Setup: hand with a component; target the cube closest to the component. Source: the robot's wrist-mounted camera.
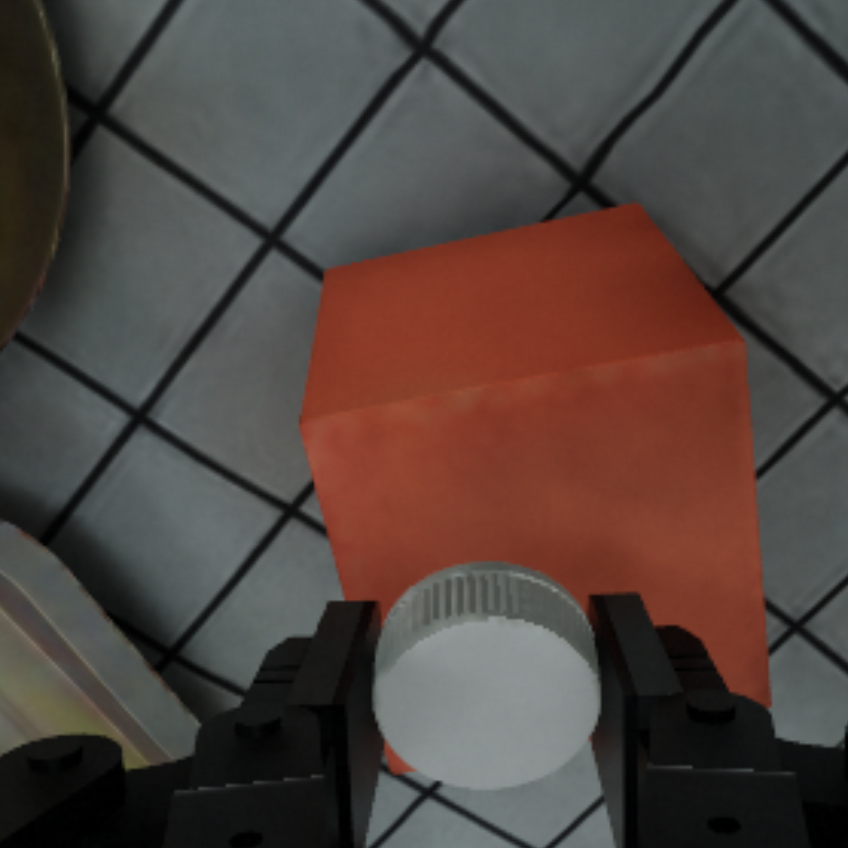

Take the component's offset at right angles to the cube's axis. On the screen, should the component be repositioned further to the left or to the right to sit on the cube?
It should be repositioned further to the right.

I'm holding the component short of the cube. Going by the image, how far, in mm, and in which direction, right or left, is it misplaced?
12 mm, left

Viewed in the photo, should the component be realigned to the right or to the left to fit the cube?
Right

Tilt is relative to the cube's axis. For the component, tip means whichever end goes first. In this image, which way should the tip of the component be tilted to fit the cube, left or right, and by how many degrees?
Left, 3 degrees

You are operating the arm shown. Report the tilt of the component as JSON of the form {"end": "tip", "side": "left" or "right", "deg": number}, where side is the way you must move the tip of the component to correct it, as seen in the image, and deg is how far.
{"end": "tip", "side": "left", "deg": 3}

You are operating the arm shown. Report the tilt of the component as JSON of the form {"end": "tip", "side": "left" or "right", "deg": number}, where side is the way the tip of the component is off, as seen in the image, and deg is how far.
{"end": "tip", "side": "right", "deg": 3}

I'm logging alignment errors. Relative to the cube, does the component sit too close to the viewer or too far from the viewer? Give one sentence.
It sits too close to the viewer.

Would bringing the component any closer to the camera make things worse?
Yes
